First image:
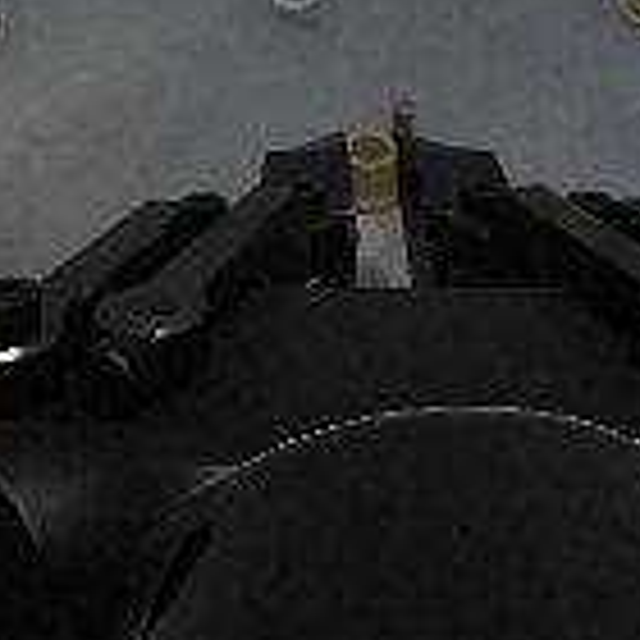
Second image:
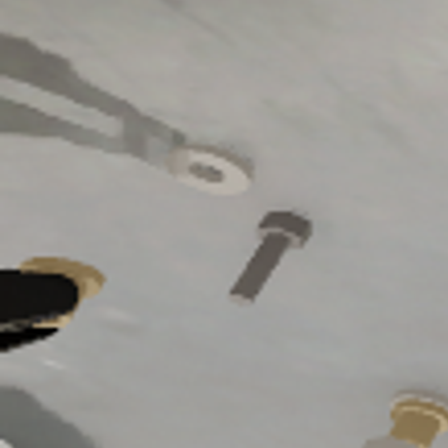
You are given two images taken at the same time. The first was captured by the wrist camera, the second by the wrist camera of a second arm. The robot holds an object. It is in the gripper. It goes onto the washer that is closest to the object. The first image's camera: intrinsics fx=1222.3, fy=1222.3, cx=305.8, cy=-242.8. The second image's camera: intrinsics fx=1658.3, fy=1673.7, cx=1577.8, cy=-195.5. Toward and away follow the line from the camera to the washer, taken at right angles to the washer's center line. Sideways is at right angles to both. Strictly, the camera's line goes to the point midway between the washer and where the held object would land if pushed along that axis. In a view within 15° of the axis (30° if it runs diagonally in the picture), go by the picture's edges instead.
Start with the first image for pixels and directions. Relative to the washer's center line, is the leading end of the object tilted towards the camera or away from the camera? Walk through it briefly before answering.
If it were straight, the object would be seen about 40° from end-on
It's seen about 47° from end-on
Its rear end leans 47 - 40 = 7° away from the camera, so its leading end points towards the camera
Final answer: towards

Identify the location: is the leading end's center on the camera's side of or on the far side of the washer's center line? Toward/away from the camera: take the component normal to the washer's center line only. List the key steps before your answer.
The first image: leading end at (369,187), washer at (344,236)
The second image: leading end at (62,273), washer at (206,173)
Let g be the gap along the axis, d the offset away from the first image's camera, and s the offset to the right in the first image
s ≈ 4.6 mm
In the first image it looks 8.4 mm out along the axis: 0.62 g + 0.79 d - 0.01 s = 8.4
In the second image it looks 25.7 mm out along the axis: 0.9 g + 0.01 d + 0.44 s = 25.7
Solving: g = 26.4 mm, d = -10.0 mm
Final answer: camera's side
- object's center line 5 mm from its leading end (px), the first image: (369,166)
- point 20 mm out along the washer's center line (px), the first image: (344,167)
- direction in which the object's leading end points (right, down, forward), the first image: [0.01, 0.92, 0.40]
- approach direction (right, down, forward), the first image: [0.01, 0.86, 0.51]
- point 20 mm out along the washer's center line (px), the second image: (147,255)
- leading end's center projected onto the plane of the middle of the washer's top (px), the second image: (146,161)
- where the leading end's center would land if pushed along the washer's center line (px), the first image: (366,281)
